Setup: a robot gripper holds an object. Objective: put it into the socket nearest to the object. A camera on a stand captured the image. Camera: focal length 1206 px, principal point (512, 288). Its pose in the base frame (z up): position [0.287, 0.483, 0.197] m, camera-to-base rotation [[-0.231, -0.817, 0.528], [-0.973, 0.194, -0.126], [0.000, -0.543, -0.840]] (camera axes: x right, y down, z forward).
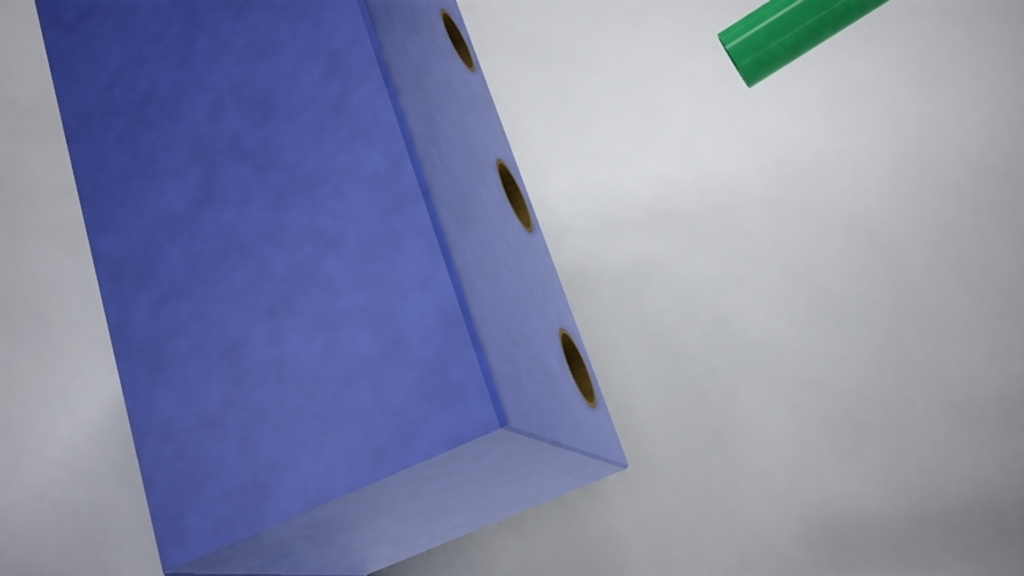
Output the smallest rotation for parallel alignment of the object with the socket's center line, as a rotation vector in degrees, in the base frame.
[2, -3, -6]
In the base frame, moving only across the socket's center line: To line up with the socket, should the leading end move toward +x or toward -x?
-x
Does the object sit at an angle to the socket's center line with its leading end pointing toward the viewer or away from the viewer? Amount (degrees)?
Toward, 2 deg
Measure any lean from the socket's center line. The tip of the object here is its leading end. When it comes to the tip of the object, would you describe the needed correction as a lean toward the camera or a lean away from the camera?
Away
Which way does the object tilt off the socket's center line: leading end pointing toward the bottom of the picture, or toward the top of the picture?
Down
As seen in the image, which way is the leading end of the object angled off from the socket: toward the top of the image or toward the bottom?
bottom
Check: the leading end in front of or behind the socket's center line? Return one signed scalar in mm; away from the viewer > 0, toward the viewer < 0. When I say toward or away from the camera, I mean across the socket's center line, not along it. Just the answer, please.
-2
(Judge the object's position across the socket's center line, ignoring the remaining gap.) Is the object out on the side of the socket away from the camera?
No
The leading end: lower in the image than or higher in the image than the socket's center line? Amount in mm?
Higher, 4 mm
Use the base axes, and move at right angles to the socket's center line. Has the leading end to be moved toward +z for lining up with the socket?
No
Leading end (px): (733, 61)
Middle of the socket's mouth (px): (514, 195)
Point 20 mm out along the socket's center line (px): (642, 134)
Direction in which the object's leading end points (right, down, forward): [-0.84, 0.50, 0.21]
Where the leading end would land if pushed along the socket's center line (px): (501, 174)
